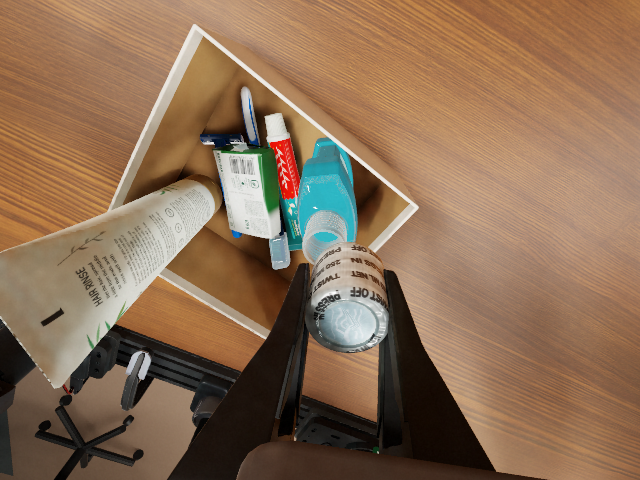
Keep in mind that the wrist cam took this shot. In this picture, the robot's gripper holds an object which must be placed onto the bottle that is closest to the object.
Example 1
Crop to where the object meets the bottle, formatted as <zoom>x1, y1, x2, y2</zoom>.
<zoom>280, 220, 450, 390</zoom>
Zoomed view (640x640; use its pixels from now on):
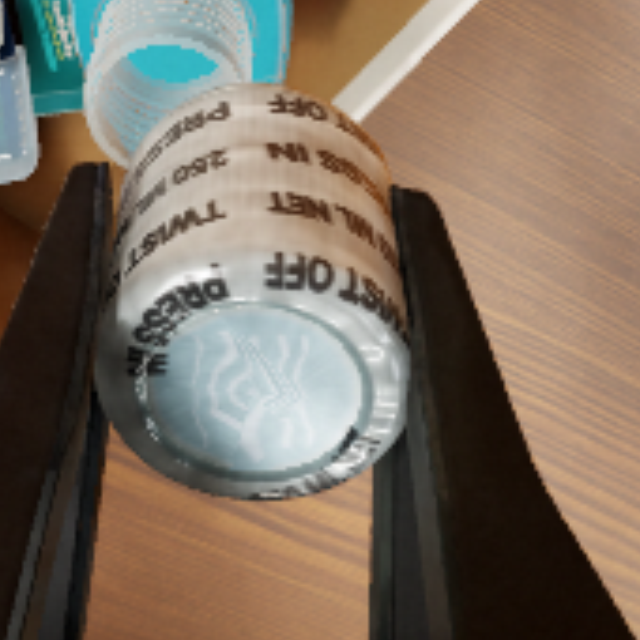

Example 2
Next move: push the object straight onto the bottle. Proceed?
Not yet. Shift the object 12.6 mm to the left and 2.1 mm further from the camera. Then push it straight on.

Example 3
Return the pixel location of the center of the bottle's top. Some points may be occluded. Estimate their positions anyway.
[165, 109]

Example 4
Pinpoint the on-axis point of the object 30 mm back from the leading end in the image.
[252, 348]

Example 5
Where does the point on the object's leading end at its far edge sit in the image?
[249, 288]

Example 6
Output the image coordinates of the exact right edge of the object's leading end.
[384, 195]

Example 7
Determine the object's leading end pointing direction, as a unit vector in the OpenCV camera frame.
[0.10, -0.45, 0.89]

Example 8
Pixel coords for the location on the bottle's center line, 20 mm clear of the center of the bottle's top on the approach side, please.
[156, 184]

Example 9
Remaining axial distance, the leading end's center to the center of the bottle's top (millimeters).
22.8 mm

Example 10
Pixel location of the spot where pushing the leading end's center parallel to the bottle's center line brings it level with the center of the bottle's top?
[254, 101]

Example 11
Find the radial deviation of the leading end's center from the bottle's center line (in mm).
12.8 mm
